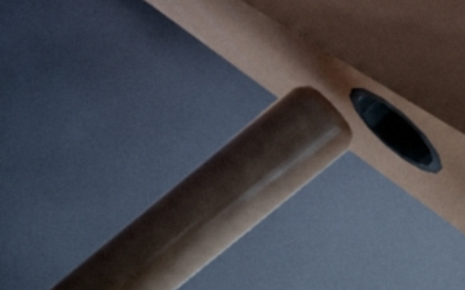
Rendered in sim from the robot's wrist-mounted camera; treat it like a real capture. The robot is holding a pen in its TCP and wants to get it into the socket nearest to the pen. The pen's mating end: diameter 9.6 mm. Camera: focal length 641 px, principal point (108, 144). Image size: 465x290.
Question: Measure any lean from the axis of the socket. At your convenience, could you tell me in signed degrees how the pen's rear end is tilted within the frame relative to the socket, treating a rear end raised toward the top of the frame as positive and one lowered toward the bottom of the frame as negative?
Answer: +3°
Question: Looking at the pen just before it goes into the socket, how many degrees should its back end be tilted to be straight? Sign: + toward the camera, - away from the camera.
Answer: +2°
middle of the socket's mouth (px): (393, 130)
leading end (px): (328, 111)
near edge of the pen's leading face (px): (334, 103)
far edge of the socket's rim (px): (382, 138)
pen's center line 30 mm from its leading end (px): (130, 273)
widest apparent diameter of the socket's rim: 97 px
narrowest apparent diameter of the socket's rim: 29 px
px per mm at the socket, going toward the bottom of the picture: 9.3
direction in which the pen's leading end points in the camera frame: [0.76, -0.64, -0.07]
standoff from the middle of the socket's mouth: 3.2 mm
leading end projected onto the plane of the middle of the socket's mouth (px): (349, 92)
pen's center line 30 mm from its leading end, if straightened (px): (136, 284)
